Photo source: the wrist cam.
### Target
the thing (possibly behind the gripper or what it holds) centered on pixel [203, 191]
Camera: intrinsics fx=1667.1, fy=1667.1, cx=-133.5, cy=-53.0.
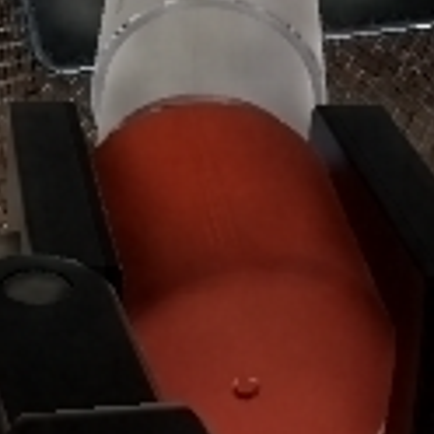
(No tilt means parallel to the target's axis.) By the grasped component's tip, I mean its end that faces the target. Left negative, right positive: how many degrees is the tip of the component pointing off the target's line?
-10°
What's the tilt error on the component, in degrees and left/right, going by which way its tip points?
10° left
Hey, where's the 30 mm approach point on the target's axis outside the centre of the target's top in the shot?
[196, 378]
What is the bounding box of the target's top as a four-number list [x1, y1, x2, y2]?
[90, 92, 319, 284]
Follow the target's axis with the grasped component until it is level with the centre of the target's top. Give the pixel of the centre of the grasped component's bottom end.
[199, 178]
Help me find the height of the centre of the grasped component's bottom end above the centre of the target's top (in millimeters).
8 mm
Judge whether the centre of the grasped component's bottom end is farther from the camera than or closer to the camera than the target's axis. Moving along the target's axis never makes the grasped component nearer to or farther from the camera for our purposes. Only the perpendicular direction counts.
closer
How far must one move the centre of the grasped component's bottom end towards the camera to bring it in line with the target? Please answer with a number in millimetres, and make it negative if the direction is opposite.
-2
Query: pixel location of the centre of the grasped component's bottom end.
[197, 221]
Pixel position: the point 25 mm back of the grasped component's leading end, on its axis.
[244, 383]
